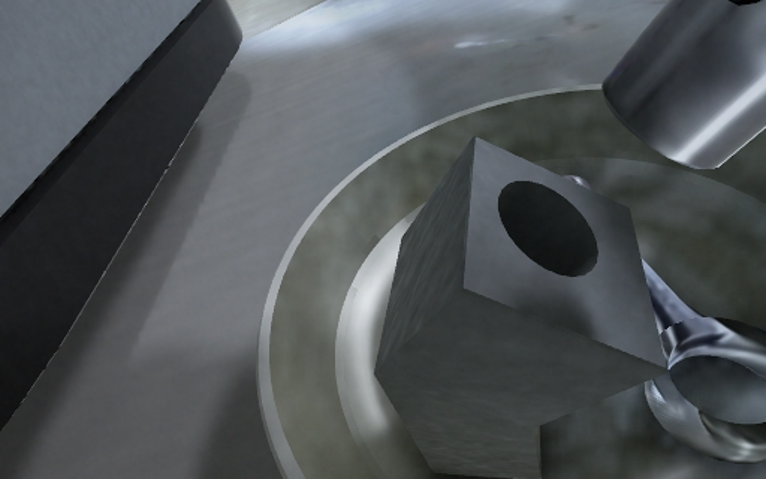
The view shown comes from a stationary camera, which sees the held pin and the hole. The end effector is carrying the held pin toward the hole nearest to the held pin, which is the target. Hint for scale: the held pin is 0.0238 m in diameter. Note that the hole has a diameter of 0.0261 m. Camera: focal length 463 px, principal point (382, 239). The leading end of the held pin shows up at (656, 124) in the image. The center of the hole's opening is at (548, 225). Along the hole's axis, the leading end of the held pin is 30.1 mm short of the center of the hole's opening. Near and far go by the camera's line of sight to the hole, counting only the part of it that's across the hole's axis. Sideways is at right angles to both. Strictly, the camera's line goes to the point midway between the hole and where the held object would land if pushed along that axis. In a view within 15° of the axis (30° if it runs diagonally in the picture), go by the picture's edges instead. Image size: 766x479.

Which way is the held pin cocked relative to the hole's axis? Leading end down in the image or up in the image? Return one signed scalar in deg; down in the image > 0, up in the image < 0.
3
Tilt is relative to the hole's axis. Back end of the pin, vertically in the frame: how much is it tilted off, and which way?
3°, up
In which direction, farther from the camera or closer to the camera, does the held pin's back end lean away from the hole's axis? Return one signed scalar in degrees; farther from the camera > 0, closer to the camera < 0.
3
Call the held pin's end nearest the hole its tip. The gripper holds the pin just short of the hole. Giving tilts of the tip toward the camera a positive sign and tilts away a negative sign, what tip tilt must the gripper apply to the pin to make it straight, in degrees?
-3°
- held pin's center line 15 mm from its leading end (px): (732, 46)
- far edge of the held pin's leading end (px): (671, 111)
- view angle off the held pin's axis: 74°
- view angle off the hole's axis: 56°
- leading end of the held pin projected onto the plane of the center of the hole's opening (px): (547, 224)
